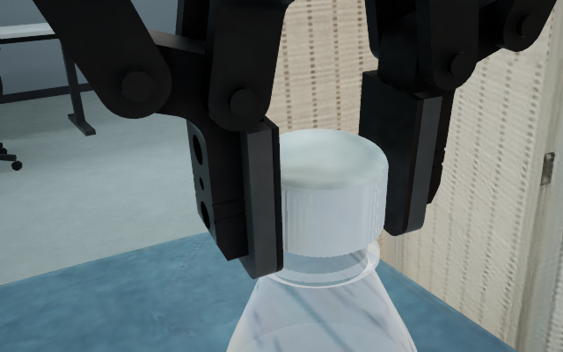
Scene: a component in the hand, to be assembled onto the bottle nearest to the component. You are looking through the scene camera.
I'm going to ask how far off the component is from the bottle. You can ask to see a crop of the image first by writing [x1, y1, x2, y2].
[160, 70, 420, 330]
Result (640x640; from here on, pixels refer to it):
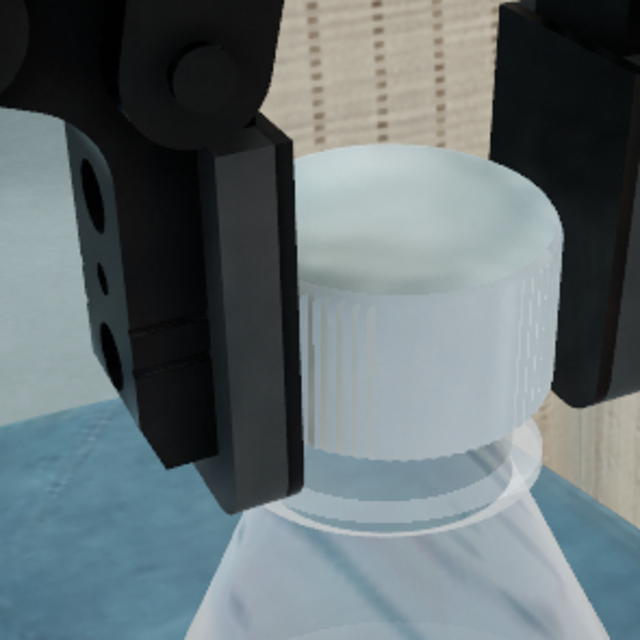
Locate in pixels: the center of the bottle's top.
(387, 436)
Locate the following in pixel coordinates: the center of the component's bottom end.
(390, 363)
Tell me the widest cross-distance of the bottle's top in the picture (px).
309 px
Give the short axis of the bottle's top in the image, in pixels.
148 px
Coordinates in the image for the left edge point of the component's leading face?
(230, 361)
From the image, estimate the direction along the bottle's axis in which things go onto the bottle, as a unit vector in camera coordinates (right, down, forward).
[0.05, 0.93, 0.35]
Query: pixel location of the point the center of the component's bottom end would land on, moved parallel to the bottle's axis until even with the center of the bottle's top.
(392, 435)
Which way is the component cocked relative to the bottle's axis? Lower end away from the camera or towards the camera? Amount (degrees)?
away, 8.6°
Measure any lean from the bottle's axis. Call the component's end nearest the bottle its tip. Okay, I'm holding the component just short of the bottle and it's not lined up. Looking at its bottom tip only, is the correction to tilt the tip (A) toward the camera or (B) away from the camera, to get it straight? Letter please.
A
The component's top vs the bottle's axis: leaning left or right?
right
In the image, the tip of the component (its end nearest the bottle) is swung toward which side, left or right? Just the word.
left
